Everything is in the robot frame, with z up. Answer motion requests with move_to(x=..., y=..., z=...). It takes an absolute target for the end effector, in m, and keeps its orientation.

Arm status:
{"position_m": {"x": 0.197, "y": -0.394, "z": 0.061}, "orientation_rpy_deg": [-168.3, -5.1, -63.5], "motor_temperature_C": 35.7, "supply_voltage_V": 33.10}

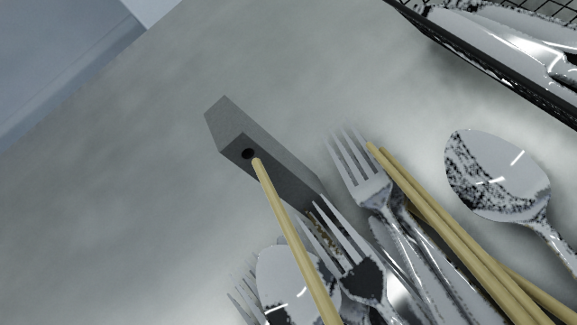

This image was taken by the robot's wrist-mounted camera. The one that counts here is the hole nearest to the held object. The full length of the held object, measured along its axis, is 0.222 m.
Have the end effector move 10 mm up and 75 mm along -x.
move_to(x=0.122, y=-0.394, z=0.071)

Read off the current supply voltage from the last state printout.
33.10 V
